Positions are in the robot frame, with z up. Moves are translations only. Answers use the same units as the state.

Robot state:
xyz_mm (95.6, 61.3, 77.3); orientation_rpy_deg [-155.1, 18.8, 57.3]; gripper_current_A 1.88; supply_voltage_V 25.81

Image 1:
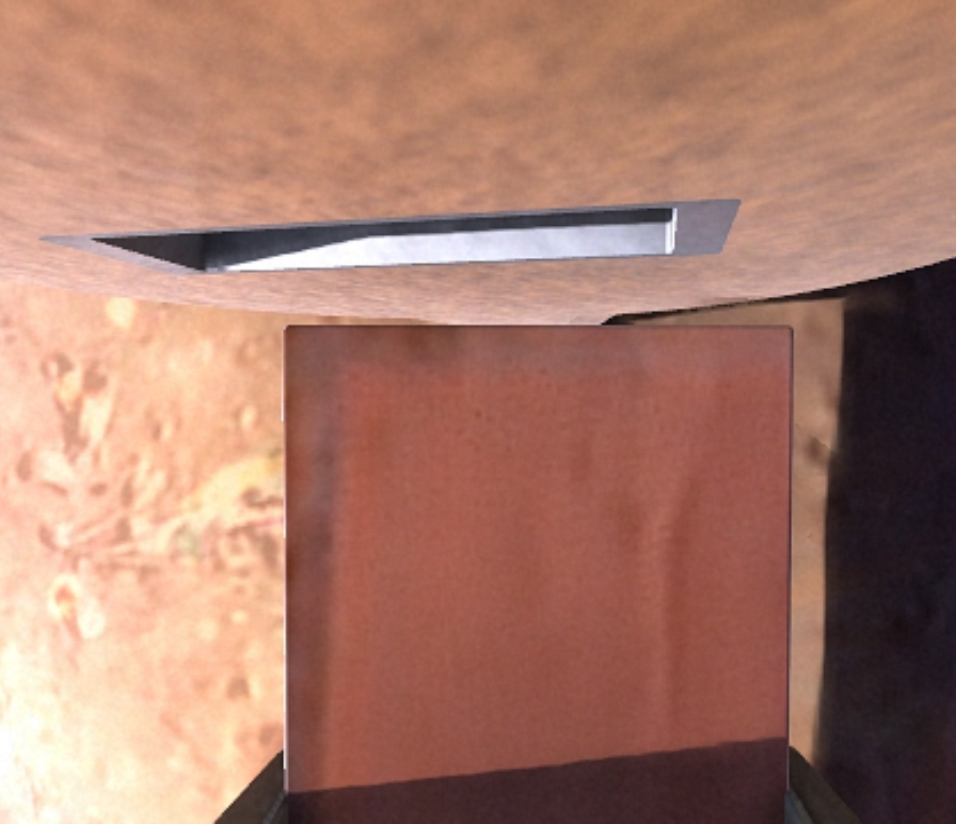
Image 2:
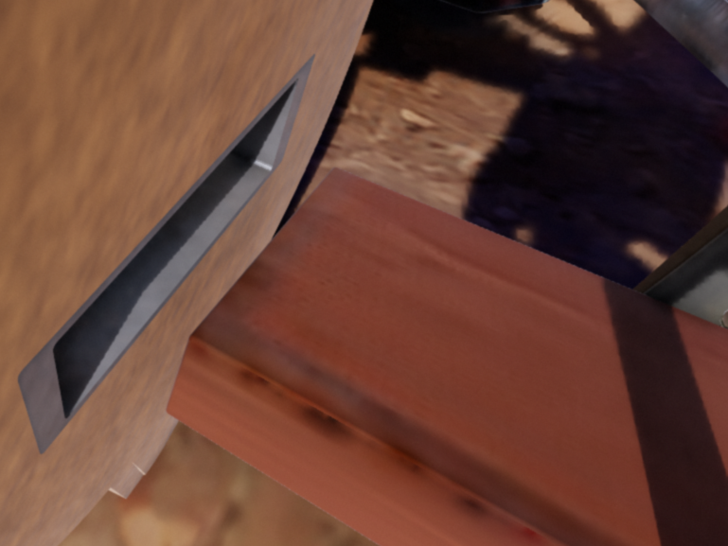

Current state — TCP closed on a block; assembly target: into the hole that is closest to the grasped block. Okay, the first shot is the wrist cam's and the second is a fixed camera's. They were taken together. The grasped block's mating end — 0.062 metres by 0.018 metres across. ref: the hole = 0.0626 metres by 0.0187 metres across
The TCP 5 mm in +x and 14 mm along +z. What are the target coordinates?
(100.6, 61.3, 91.3)
